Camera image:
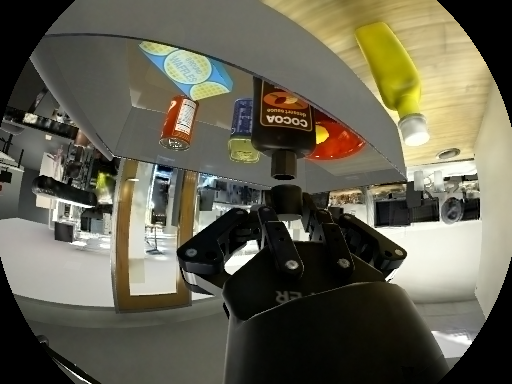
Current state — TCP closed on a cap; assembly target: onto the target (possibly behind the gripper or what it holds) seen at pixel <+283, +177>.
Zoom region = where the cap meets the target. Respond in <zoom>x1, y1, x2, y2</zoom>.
<zoom>240, 140, 340, 240</zoom>
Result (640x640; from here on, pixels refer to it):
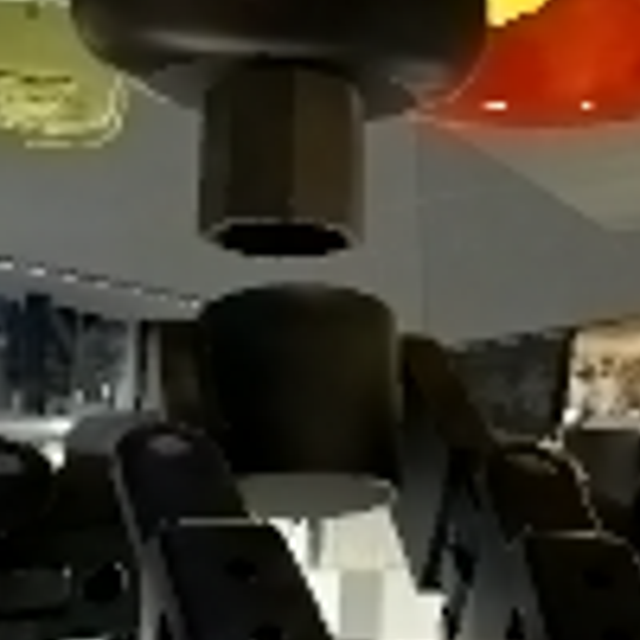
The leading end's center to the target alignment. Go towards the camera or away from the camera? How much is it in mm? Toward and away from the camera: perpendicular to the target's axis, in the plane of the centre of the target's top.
Can't tell exactly from this view: probably between 5 mm towards and 11 mm away. I'd look again from closer, or from another side.
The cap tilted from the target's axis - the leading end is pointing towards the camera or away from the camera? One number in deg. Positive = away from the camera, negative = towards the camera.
11.1
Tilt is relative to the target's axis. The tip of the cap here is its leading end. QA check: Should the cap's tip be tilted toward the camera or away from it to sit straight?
The tip should be tilted 11.1° toward the camera.
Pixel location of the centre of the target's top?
(280, 241)
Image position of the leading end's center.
(295, 323)
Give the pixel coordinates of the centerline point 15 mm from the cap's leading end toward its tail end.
(295, 421)
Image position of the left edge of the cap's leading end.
(191, 323)
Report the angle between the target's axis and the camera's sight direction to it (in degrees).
74.9
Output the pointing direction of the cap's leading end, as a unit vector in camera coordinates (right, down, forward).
[0.06, -0.93, 0.36]
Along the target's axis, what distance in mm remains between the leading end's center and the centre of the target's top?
13 mm
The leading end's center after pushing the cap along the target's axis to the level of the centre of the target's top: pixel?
(297, 237)
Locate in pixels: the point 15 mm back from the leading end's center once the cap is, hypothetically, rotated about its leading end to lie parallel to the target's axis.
(291, 425)
